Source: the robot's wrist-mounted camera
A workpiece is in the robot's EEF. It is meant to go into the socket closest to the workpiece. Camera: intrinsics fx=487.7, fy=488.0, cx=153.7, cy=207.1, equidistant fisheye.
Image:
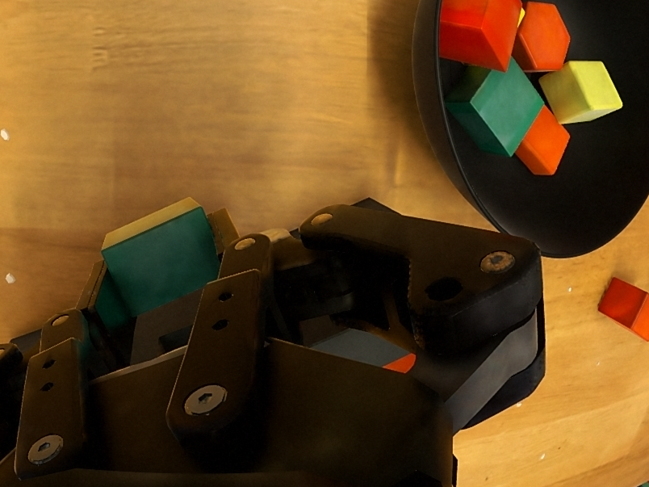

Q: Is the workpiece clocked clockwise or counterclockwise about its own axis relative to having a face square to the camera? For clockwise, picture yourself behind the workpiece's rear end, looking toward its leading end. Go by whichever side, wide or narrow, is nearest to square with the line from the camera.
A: clockwise
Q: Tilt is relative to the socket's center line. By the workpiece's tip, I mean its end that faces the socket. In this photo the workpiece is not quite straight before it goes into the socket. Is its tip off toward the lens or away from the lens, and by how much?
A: Toward the lens, 3°
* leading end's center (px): (177, 284)
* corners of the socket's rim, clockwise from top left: (158, 336), (244, 304), (256, 344), (154, 381)
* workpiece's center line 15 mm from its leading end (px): (159, 244)
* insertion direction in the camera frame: [0.40, 0.90, 0.17]
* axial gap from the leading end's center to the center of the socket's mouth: 24 mm
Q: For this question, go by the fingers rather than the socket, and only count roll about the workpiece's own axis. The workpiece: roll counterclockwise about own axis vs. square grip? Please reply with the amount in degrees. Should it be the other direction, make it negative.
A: 7
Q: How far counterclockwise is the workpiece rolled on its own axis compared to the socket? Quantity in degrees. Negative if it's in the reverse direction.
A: 7
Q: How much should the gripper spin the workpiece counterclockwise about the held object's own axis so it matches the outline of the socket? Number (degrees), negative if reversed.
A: -7
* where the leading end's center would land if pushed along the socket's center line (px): (203, 341)
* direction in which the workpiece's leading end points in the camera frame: [0.41, 0.90, 0.12]
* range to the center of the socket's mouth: 17.7 cm
